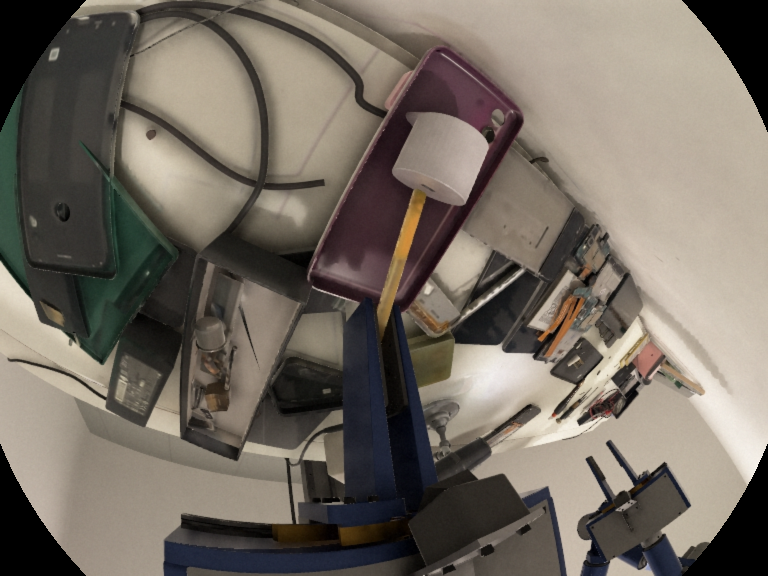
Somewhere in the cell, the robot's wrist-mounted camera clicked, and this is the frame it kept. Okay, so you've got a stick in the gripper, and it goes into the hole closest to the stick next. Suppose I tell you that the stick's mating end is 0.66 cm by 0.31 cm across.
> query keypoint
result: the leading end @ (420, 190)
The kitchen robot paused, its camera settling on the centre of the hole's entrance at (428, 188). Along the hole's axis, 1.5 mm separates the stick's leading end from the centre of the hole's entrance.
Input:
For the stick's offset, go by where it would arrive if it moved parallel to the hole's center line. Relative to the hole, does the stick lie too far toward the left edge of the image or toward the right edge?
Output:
It lies too far toward the left edge.

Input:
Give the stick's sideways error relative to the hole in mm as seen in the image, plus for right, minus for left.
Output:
-2.8 mm

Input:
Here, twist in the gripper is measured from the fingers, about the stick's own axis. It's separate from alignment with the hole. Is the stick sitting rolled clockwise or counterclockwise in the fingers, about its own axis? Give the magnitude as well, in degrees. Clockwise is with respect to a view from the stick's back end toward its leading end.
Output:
Unclear from this view: probably between 15.0° clockwise and 19.0° counterclockwise. I'd look again from closer, or from another side.

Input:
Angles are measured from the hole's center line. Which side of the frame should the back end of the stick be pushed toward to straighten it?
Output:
Left

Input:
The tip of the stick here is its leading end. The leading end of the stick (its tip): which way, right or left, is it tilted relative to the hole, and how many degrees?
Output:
Left, 6.9°

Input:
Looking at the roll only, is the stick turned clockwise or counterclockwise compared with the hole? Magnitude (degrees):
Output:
Can't tell exactly from this view: somewhere between 5.0° counterclockwise and 40.0° counterclockwise. I'd look again from closer, or from another side.

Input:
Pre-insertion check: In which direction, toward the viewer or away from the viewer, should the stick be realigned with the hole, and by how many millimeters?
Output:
Toward the viewer, 5.7 mm

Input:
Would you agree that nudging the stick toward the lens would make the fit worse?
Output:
No

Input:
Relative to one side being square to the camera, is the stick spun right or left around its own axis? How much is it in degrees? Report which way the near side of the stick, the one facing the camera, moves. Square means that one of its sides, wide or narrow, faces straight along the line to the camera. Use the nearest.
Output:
Unclear from this view: probably between 4.0° right and 39.0° right. I'd look again from closer, or from another side.

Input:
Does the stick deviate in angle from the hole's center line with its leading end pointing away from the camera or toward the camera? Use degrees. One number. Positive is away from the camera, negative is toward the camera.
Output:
7.3

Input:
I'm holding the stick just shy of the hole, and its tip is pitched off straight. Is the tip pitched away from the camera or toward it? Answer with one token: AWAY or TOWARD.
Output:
AWAY
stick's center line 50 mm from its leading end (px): (389, 289)
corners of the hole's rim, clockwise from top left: (420, 184), (424, 184), (436, 191), (432, 191)
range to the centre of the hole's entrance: 13.6 cm
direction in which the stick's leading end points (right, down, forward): [0.30, -0.95, -0.03]
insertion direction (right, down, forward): [0.41, -0.90, -0.15]
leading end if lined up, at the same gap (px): (426, 190)
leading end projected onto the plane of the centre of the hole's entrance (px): (421, 188)
